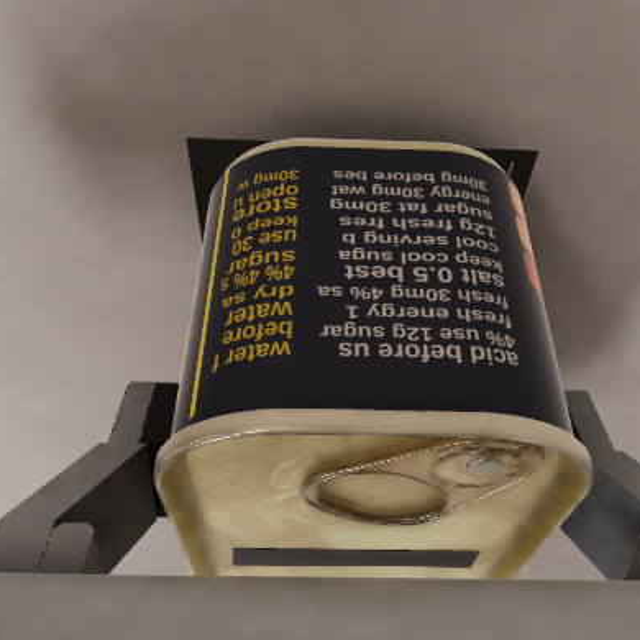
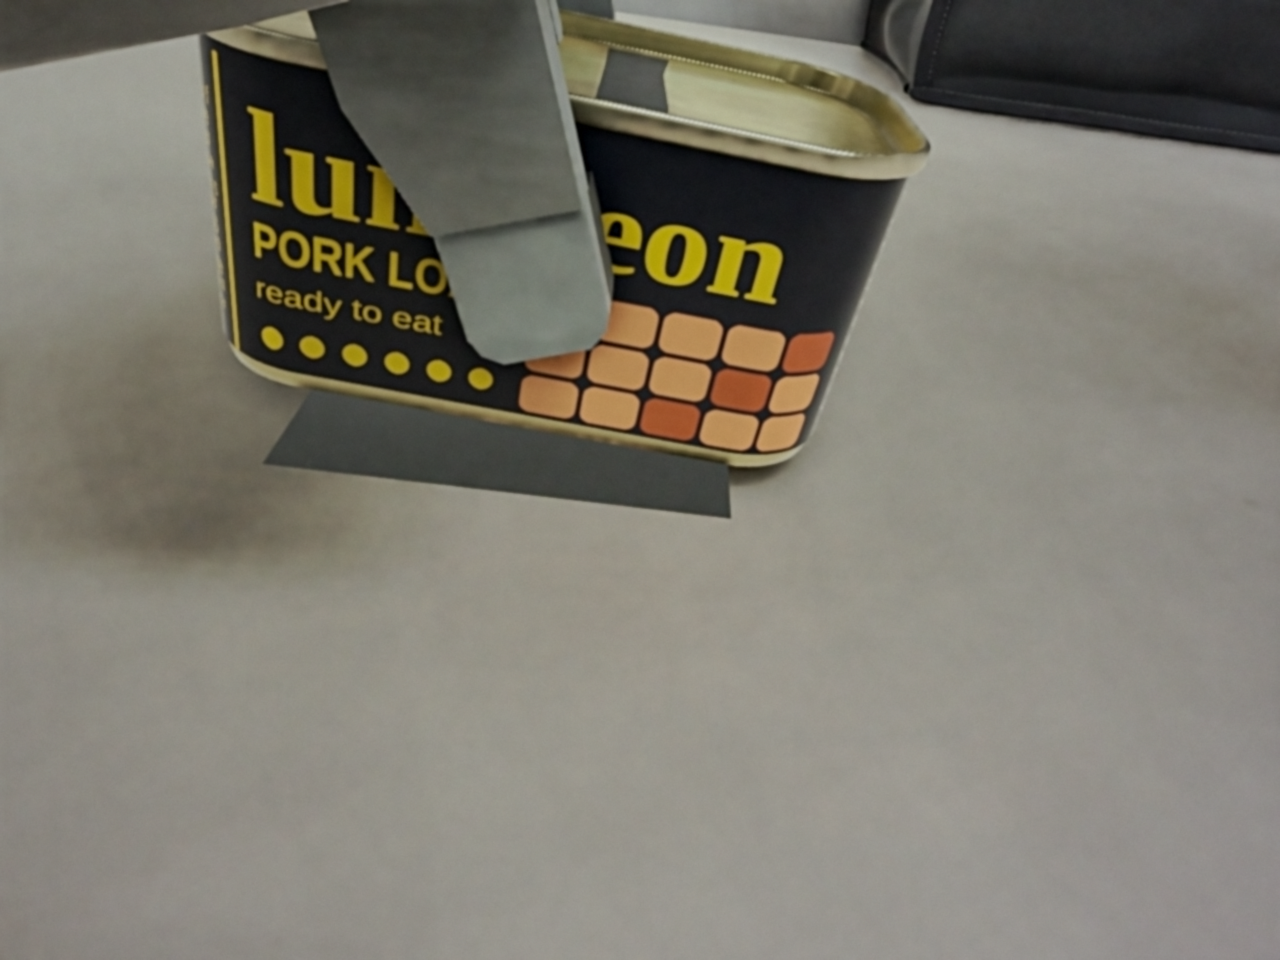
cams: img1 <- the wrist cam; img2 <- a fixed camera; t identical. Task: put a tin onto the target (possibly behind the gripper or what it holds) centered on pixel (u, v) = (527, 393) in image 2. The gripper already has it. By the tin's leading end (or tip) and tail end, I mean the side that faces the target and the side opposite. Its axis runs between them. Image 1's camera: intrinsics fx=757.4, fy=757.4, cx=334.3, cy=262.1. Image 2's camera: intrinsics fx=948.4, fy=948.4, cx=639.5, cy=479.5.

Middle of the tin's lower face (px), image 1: (353, 304)
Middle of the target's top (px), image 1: (351, 275)
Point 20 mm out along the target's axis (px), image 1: (352, 356)
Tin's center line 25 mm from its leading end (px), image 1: (355, 418)
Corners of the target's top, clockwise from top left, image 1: (185, 136), (541, 149), (467, 372), (216, 365)
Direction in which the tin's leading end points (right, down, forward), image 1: [0.00, -0.80, 0.60]
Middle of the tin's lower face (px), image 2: (534, 357)
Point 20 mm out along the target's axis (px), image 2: (534, 288)
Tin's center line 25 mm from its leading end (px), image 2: (554, 218)
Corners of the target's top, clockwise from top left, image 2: (372, 295), (721, 342), (734, 524), (259, 463)
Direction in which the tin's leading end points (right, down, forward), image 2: [-0.19, 0.81, 0.56]
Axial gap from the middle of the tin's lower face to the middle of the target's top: 0.007 m
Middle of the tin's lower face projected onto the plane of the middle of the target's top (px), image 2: (531, 393)
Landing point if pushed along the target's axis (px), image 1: (353, 277)
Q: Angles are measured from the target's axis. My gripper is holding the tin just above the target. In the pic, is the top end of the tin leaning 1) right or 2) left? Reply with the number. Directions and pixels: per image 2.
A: 1
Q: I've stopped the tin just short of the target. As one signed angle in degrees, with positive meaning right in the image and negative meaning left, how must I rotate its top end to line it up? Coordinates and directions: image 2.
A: -4°
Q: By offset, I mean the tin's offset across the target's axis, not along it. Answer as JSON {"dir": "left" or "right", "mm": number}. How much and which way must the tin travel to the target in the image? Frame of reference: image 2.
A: {"dir": "left", "mm": 1}
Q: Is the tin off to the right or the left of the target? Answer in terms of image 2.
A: It's off to the right.
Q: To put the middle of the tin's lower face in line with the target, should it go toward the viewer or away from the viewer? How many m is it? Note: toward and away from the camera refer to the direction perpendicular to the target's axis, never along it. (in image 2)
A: 0.000 m
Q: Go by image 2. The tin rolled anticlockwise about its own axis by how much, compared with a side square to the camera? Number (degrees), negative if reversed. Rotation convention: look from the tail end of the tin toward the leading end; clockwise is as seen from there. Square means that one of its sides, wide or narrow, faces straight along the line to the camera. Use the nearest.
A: -3
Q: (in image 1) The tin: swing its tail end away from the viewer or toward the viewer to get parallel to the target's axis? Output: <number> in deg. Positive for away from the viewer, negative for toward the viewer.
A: -4
